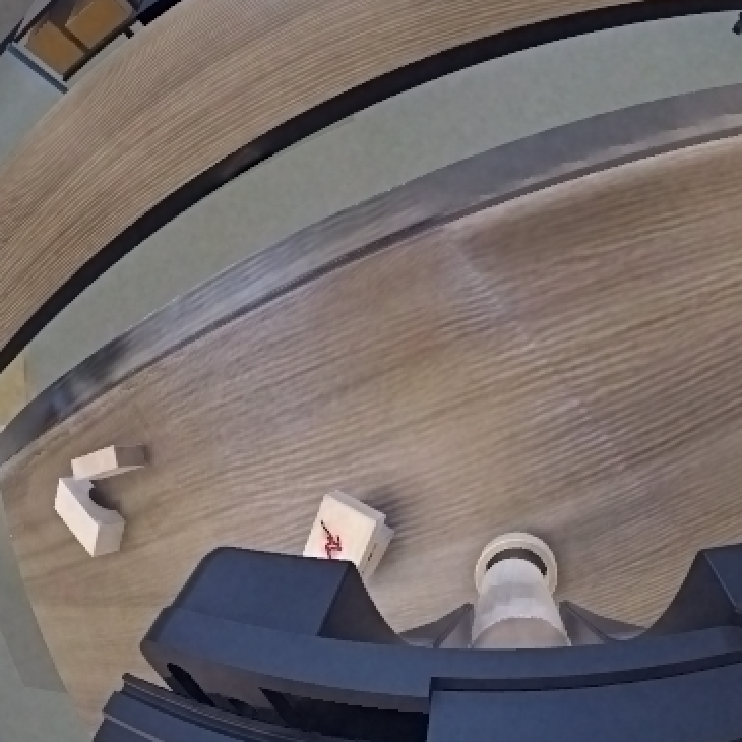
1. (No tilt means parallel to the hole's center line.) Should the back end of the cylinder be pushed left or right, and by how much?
Left, 2°
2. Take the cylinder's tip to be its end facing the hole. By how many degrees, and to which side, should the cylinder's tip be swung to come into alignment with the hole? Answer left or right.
2 degrees, right
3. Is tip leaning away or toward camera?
away
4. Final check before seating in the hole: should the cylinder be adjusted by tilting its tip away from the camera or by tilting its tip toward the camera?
It should be adjusted by tilting its tip 7° toward the camera.
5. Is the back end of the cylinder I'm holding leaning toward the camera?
Yes.
